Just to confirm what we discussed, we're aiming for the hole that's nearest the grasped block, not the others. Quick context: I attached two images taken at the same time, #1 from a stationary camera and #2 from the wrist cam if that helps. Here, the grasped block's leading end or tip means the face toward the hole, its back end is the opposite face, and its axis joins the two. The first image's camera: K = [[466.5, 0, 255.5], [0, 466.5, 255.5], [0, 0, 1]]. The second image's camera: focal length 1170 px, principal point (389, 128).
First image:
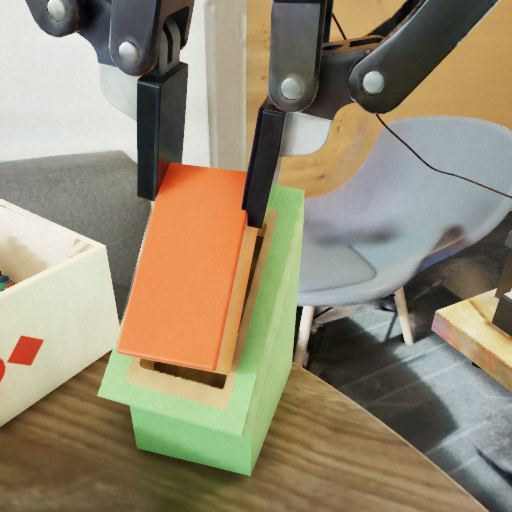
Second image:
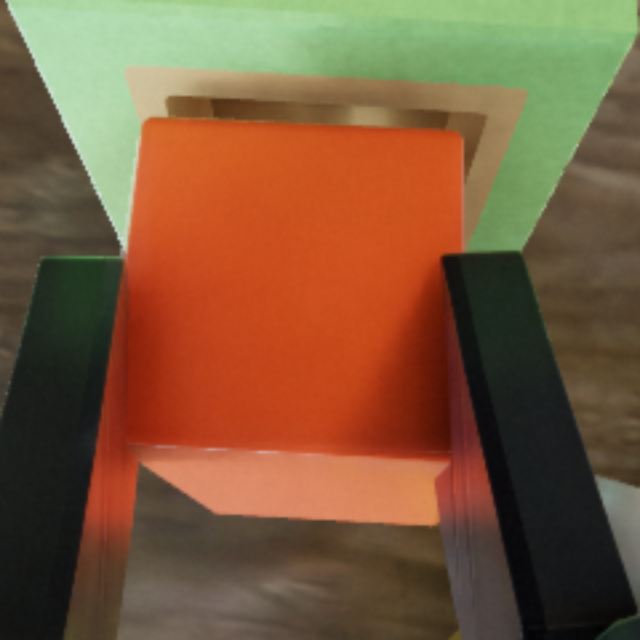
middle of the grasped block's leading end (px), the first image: (206, 281)
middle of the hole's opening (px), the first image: (205, 292)
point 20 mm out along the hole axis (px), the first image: (192, 278)
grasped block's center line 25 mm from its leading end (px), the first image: (188, 261)
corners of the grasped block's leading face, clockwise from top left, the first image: (185, 198), (262, 208), (230, 375), (146, 359)
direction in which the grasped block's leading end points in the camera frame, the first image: [0.11, 0.29, 0.95]
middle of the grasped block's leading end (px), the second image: (322, 226)
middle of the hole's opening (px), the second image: (323, 212)
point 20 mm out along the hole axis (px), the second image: (313, 384)
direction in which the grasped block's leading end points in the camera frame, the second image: [0.05, -0.92, 0.40]
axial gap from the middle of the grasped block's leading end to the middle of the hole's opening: 2.9 mm
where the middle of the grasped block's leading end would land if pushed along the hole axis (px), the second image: (324, 202)
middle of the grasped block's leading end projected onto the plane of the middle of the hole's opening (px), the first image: (207, 283)

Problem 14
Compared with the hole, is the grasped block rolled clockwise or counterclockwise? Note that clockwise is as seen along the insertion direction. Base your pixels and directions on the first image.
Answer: counterclockwise

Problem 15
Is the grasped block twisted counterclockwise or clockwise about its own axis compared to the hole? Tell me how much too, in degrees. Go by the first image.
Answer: counterclockwise, 4.0 degrees

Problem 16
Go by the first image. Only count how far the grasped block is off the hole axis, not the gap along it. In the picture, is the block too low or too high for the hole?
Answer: It's too high in the picture.

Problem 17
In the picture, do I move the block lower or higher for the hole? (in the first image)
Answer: Move it lower in the picture.

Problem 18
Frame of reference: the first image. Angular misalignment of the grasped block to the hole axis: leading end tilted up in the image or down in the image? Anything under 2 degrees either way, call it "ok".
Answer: ok

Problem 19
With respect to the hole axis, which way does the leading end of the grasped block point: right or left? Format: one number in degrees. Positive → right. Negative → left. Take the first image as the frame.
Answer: +1.2

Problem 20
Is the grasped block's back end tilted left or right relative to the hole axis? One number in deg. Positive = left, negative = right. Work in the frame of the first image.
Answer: +1.2

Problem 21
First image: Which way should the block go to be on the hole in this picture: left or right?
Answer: left

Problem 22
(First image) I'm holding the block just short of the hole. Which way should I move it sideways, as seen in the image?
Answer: Left.
